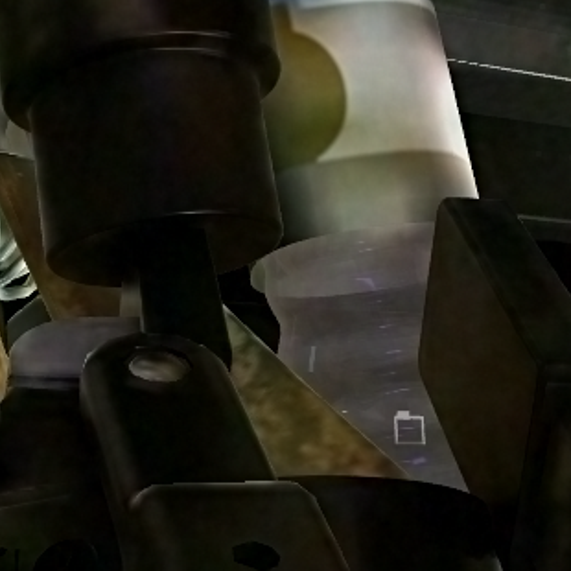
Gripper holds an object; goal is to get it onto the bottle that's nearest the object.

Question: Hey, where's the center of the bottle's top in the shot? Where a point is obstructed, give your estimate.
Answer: (165, 253)

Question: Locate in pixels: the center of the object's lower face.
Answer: (332, 506)

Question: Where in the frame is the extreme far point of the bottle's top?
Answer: (174, 285)

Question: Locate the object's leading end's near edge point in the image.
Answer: (334, 472)

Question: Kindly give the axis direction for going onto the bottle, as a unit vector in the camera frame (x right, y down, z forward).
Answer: [-0.10, -0.90, 0.42]

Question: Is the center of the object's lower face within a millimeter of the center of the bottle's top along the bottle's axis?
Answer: no

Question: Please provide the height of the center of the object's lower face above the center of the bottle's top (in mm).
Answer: 27

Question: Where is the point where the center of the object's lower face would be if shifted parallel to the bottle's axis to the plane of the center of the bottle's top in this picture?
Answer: (285, 243)

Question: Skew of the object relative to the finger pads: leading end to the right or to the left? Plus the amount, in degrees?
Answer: 0°

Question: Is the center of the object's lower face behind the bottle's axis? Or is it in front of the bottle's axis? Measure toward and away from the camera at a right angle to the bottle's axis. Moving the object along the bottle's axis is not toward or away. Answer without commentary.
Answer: behind

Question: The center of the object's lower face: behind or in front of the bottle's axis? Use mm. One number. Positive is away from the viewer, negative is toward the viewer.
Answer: +2

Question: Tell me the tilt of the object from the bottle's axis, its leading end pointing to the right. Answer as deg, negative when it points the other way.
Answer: +8

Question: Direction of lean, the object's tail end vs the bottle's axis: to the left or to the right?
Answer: left

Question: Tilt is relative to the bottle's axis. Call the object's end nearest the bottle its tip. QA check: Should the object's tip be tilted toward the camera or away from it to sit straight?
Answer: The tip should be tilted 4° toward the camera.

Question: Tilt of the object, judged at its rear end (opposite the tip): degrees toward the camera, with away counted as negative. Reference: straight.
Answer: 4°

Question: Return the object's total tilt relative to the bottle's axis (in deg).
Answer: 9
